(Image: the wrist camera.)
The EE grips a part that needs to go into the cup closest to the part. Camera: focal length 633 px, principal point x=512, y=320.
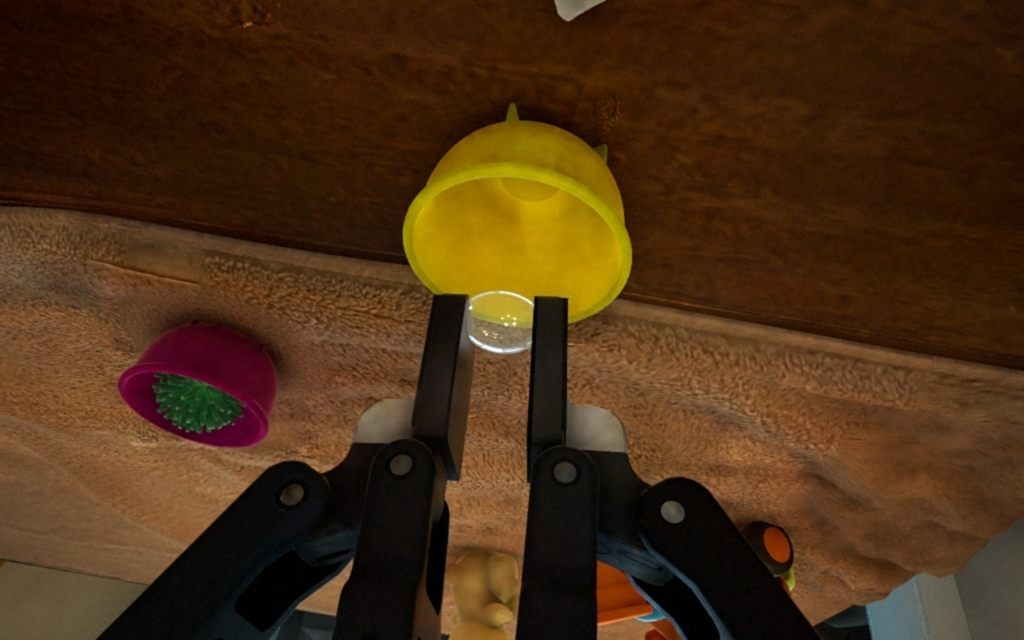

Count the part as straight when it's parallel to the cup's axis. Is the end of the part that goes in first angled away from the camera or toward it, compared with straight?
away
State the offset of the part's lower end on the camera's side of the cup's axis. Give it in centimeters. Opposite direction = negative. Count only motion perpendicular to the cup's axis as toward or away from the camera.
0.49
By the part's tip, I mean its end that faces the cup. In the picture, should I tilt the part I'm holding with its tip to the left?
No
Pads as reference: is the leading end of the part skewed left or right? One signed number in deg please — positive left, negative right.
0
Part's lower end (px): x=503, y=313
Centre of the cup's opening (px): x=514, y=260
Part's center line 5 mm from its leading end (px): x=501, y=329
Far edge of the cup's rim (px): x=503, y=321
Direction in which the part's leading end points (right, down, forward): [0.06, -0.77, 0.64]
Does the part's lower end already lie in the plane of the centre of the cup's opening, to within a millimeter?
No
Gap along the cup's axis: 2.15 cm
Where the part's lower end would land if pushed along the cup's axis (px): x=515, y=247
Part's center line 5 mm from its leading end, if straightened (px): x=499, y=330
